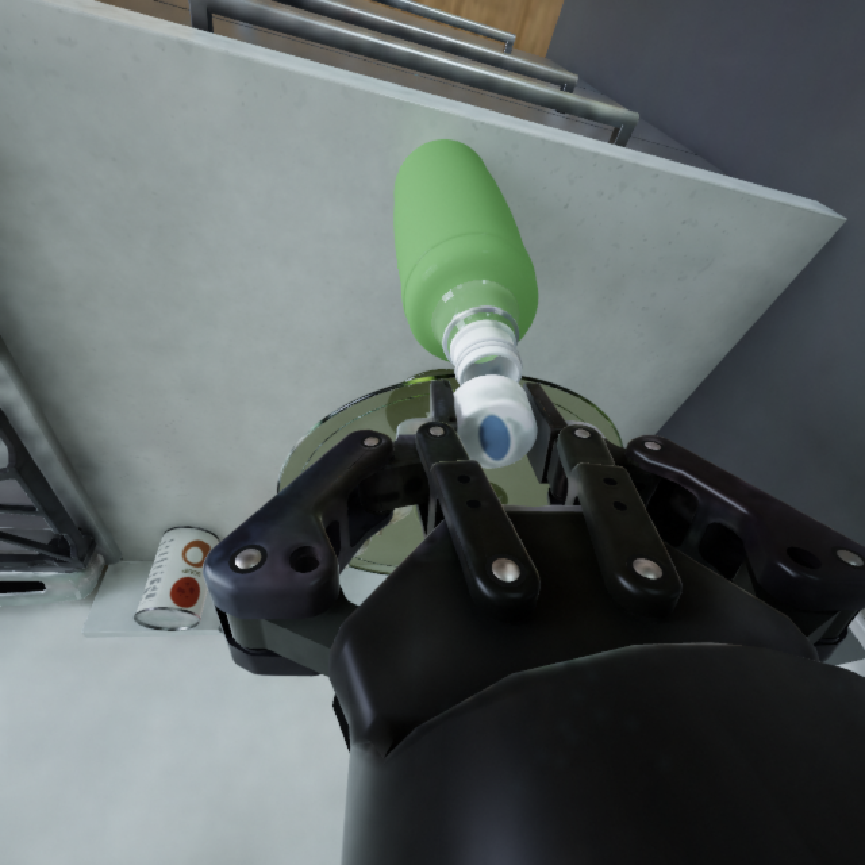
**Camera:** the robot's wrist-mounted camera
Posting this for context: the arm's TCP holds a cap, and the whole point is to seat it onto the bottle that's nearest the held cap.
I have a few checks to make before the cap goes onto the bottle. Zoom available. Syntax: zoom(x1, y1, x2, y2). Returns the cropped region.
zoom(390, 290, 560, 460)
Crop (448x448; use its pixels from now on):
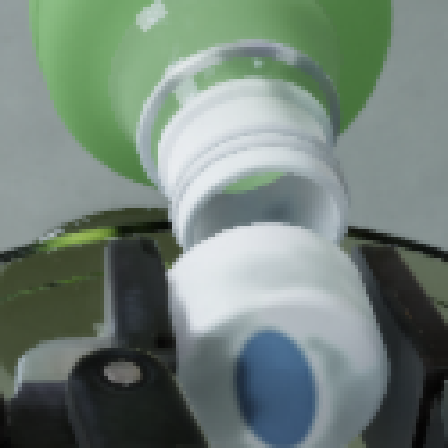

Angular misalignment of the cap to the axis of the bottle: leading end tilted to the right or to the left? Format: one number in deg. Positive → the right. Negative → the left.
0

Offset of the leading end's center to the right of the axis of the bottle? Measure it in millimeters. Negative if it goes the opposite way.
-4.2

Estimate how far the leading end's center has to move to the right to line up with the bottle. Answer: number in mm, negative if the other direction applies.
4.2

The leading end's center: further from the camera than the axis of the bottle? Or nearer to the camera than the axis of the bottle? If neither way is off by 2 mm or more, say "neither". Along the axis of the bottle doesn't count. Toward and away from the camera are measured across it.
nearer

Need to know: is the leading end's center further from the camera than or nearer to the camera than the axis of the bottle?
nearer

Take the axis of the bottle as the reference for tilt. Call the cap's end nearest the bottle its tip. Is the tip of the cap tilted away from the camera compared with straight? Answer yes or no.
yes

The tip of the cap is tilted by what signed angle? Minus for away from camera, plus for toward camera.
-10°
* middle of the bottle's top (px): [265, 231]
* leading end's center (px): [257, 315]
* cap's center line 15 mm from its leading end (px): [274, 382]
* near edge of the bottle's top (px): [249, 166]
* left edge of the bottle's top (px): [183, 254]
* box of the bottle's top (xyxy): [180, 163, 349, 292]
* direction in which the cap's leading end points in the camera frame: [-0.04, -0.62, 0.78]
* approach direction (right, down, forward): [-0.09, -0.74, 0.67]
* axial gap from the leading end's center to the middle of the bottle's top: 19.4 mm
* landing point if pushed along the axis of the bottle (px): [234, 225]
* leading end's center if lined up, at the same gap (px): [290, 321]
